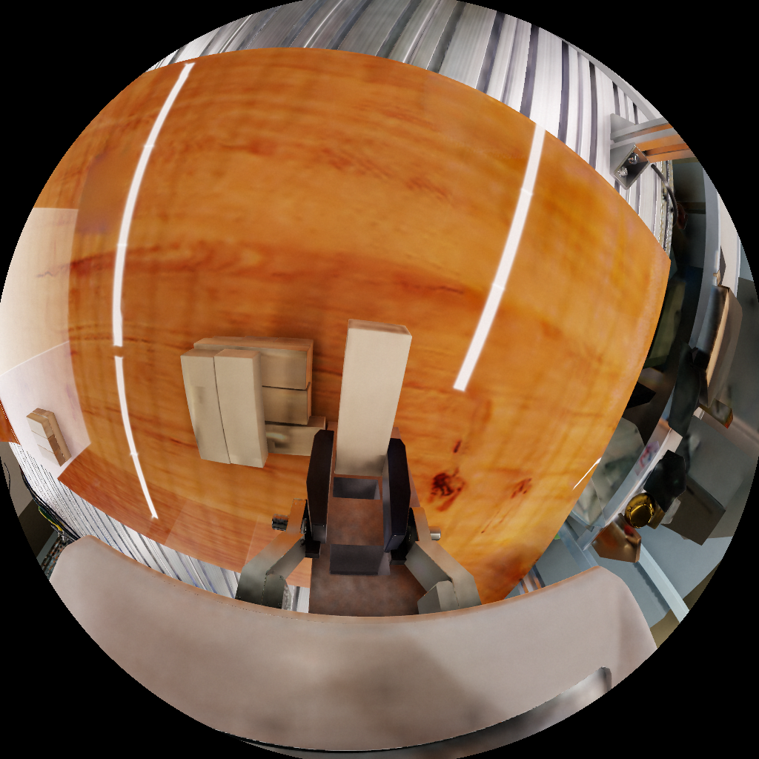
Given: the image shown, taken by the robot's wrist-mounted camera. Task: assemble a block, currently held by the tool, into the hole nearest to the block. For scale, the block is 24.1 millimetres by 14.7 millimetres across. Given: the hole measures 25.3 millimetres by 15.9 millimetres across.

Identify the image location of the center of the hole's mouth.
[356, 488]
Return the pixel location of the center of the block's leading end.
[357, 465]
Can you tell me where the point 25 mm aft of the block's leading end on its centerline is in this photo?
[363, 429]
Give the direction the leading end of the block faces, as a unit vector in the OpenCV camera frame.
[-0.15, 0.88, 0.44]
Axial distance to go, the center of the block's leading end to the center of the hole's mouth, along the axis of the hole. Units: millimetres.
13.6 mm
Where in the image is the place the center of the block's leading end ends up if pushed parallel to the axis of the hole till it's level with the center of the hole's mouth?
[355, 483]
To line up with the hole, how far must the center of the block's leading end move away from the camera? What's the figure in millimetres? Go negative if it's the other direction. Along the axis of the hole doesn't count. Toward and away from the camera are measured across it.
-3.4
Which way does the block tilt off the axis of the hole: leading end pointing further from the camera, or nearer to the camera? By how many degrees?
5° further
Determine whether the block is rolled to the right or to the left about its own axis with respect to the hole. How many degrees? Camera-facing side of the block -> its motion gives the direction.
1° right
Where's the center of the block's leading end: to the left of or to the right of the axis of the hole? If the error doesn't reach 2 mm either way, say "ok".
ok
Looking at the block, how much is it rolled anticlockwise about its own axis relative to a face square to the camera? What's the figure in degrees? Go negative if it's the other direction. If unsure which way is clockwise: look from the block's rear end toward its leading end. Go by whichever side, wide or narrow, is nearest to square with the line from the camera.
+7
